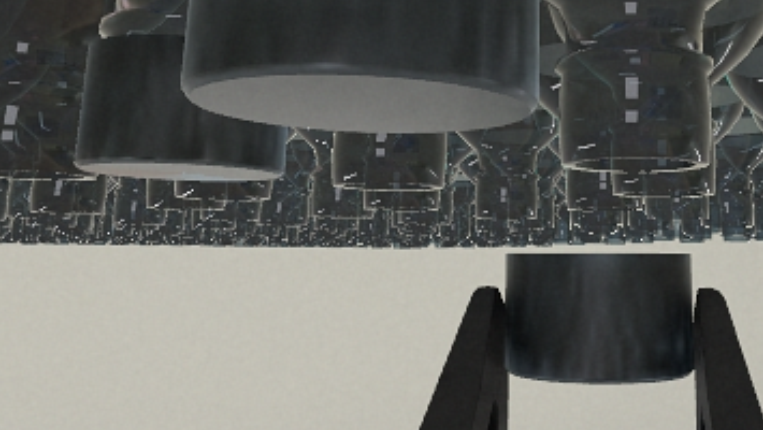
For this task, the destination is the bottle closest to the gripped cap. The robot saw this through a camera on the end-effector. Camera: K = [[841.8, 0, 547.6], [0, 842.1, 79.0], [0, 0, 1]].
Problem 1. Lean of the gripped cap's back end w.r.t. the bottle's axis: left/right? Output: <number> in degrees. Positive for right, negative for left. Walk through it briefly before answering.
Leading end at (597, 253)
10 mm back along its center line: (598, 322)
If it were straight, that would be at (598, 322)
The difference has a component of 0.3 px right
At about 6.69 px/mm, that's 0.3 / 6.69 = 0.0 mm
Its back end leans asin(0.0 / 10) = 0° that way
Answer: 0

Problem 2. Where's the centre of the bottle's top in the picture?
(634, 165)

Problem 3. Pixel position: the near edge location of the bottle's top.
(636, 156)

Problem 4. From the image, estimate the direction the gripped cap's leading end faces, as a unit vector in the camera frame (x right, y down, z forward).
[0.00, -0.98, 0.21]

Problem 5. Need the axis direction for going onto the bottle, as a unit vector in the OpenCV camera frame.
[0.01, -0.98, 0.21]

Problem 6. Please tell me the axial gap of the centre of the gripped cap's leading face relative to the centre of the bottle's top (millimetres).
14.4 mm

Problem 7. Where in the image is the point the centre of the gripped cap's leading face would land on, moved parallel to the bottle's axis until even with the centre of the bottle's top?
(597, 159)
